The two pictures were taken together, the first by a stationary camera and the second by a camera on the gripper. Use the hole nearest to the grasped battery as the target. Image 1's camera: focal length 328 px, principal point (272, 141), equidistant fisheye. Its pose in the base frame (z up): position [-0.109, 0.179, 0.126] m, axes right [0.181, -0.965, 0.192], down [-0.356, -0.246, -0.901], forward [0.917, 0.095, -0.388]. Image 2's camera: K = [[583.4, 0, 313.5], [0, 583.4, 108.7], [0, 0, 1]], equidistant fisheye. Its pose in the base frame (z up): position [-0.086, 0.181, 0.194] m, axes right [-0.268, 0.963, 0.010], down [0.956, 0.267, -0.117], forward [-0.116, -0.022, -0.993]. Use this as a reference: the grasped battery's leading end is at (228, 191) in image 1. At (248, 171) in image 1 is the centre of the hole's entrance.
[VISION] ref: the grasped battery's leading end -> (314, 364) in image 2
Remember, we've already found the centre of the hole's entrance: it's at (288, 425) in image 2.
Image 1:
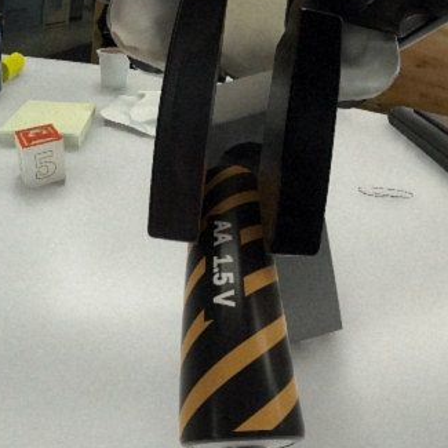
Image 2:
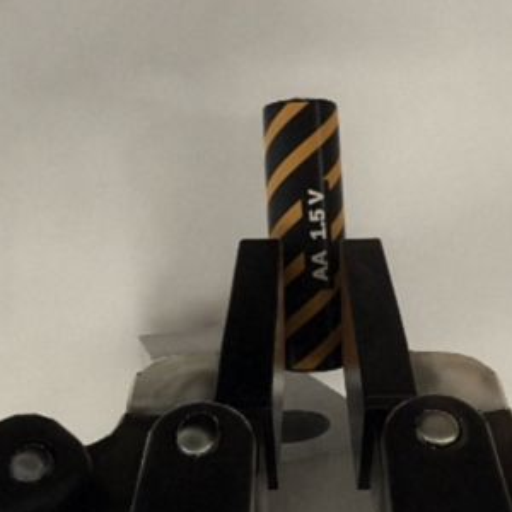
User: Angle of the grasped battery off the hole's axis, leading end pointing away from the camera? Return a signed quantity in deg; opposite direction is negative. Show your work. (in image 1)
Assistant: If it were straight, the grasped battery would be seen about 33° from end-on
It's seen about 38° from end-on
Its back end leans 38 - 33 = 5° further from the camera, so its leading end points nearer to the camera
Final answer: -5
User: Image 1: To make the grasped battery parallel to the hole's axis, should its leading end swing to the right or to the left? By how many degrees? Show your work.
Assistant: Leading end at (228, 191)
30 mm back along its center line: (233, 318)
If it were straight, that would be at (237, 310)
The difference has a component of 6.0 px to the left
At about 7.2 px/mm, that's 6.0 / 7.2 = 0.8 mm
Its back end leans asin(0.8 / 30) = 2° that way, so its leading end points to the right
Final answer: left, 2°
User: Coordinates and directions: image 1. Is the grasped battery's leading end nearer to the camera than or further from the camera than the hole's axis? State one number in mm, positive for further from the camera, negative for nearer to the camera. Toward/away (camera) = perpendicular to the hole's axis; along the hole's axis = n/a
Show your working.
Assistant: Image 1: leading end at (228, 191), hole at (248, 171)
Image 2: leading end at (314, 364), hole at (288, 425)
Let g be the gap along the axis, d the offset away from image 1's camera, and s the offset to the right in image 1
s ≈ -5.1 mm
In image 1 it looks 3.4 mm out along the axis: 0.5 g + 0.86 d + 0.05 s = 3.4
In image 2 it looks 11.2 mm out along the axis: 0.91 g + 0.4 d - 0.07 s = 11.2
Solving: g = 13.5 mm, d = -3.6 mm
Final answer: -3.6
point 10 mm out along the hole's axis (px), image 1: (252, 193)
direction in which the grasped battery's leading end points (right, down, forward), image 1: [-0.12, -0.48, 0.87]
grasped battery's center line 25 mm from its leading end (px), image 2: (306, 232)
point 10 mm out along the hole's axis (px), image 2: (284, 379)
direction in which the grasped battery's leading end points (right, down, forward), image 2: [0.06, 0.98, -0.19]
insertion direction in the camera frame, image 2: [0.07, 0.99, -0.12]
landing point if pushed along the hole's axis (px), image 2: (318, 428)
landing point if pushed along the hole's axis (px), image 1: (226, 161)
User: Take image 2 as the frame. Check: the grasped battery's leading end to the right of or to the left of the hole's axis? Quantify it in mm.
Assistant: right, 5.7 mm
